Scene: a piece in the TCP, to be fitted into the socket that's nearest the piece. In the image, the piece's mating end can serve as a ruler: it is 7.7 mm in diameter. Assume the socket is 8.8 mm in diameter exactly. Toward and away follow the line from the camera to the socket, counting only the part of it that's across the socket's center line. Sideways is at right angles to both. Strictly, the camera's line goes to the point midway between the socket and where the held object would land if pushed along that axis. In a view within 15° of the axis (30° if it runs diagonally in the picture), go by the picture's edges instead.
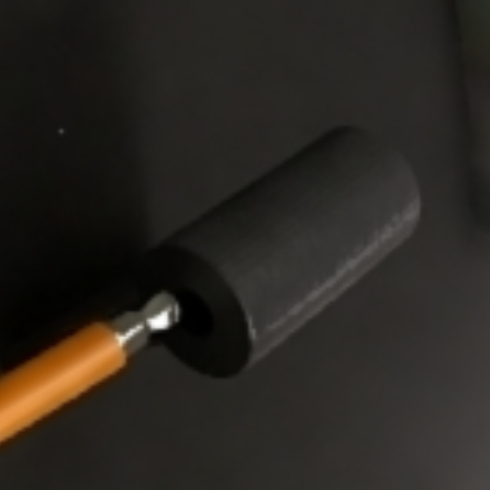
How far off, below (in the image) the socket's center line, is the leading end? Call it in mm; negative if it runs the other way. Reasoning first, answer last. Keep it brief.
Leading end at (172, 303), socket at (192, 313)
Gap along the axis ≈ 2.7 mm
Pushed straight in, it lands at (184, 295)
Its miss has a component of 19.0 px toward the top of the picture
Scale that way ≈ 6.57 px/mm
Offset = 19.0 / 6.57 = 2.9 mm
So: -2.9
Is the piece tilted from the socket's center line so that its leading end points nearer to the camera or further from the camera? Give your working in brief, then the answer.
Leading end at (172, 303)
20 mm back along its center line: (63, 371)
If it were straight, that would be at (73, 369)
The difference has a component of 11.2 px further from the camera
At about 3.38 px/mm, that's 11.2 / 3.38 = 3.3 mm
Its back end leans asin(3.3 / 20) = 9° that way, so its leading end points nearer to the camera
So: nearer
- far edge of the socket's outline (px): (178, 322)
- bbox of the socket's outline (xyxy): [170, 287, 213, 337]
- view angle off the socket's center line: 55°
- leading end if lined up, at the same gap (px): (179, 321)
